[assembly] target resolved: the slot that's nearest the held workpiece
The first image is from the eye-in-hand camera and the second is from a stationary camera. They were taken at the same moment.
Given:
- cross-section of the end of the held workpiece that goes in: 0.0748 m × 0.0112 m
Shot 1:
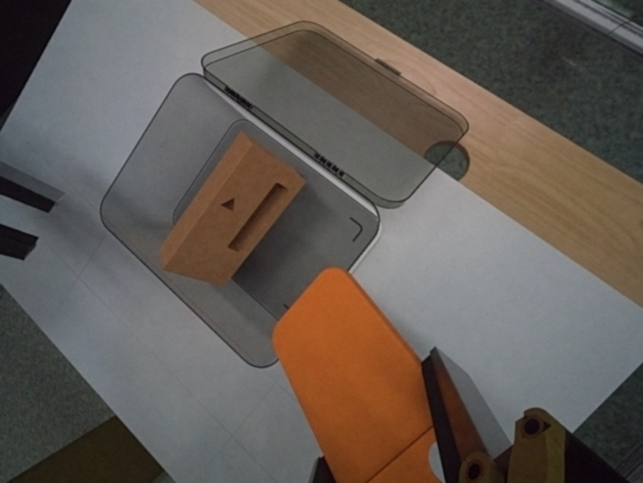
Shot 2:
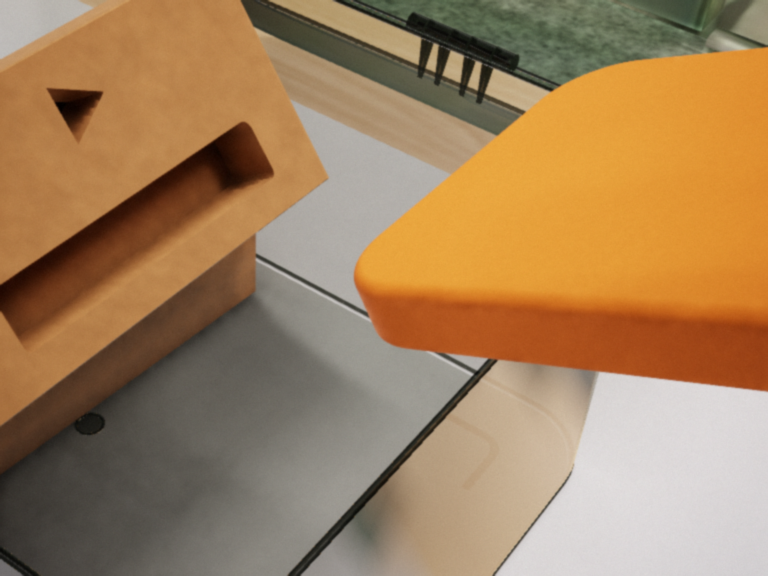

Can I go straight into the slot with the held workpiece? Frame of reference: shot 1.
No. Swing the held workpiece's back end 2° left and 4° toward the camera, pivoting on its leading end. Then guide it straight in.
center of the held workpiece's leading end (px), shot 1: (302, 298)
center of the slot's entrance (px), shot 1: (257, 219)
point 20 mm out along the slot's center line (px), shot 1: (264, 230)
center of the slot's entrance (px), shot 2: (144, 228)
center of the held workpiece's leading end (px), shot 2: (470, 191)
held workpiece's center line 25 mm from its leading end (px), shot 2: (589, 190)
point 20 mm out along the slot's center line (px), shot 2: (191, 223)
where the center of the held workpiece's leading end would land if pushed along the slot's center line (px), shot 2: (146, 228)
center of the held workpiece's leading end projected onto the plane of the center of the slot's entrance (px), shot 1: (258, 218)
